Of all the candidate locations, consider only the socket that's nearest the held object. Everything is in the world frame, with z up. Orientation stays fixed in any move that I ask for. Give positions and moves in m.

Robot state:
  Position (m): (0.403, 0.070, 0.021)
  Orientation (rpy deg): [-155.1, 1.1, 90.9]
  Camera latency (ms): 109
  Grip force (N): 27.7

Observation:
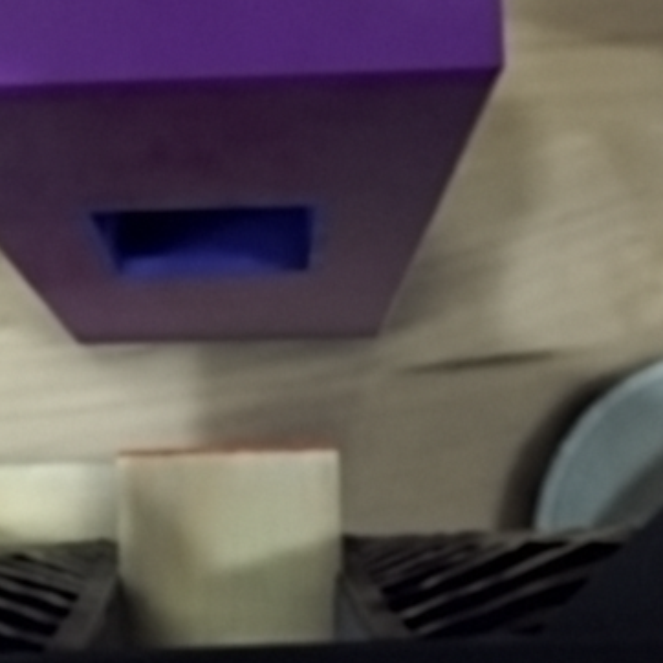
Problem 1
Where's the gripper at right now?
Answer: (0.403, 0.070, 0.021)

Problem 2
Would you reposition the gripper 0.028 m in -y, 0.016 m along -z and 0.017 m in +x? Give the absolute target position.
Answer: (0.420, 0.042, 0.005)
